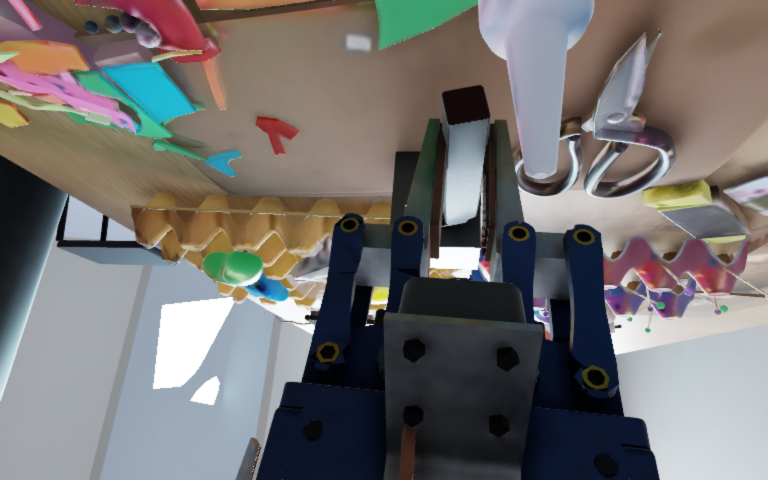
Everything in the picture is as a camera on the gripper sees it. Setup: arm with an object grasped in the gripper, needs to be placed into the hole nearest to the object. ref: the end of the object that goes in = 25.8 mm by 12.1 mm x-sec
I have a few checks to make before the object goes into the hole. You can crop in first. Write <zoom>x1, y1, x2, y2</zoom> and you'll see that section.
<zoom>380, 90, 530, 240</zoom>
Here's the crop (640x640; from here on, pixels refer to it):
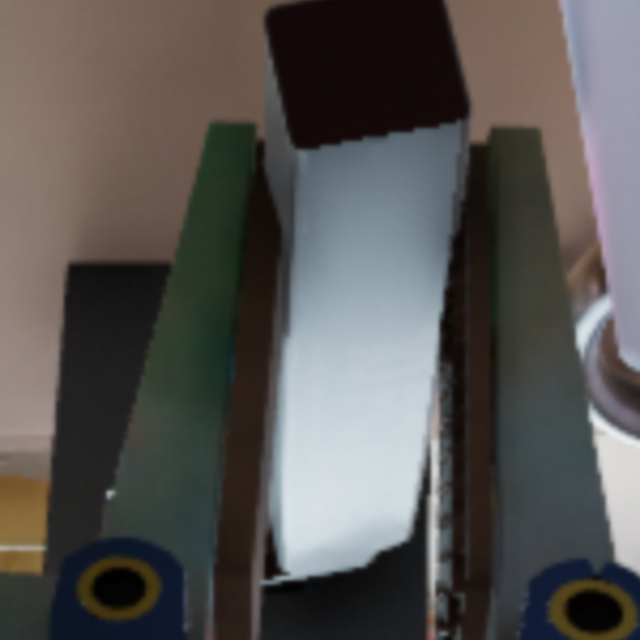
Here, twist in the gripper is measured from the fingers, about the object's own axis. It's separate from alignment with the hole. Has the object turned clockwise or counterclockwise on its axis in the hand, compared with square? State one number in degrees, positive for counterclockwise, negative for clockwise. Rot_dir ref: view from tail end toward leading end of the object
15
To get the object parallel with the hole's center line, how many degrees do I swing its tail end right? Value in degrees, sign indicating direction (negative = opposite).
-1
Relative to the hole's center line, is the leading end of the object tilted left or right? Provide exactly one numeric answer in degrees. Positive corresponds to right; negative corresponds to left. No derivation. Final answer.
-1
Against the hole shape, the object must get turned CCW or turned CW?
CW
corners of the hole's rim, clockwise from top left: (104,490), (308,492), (305,595), (97,591)
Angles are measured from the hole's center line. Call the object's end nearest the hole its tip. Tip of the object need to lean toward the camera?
Yes
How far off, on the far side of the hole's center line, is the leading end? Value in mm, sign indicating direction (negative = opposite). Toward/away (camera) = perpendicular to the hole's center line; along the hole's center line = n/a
-2
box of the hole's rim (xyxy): [97, 490, 308, 595]
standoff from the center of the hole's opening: 3 mm
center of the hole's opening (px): (203,542)
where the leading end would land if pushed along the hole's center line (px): (311,545)
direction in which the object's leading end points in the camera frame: [0.13, 0.23, 0.96]
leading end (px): (311,537)
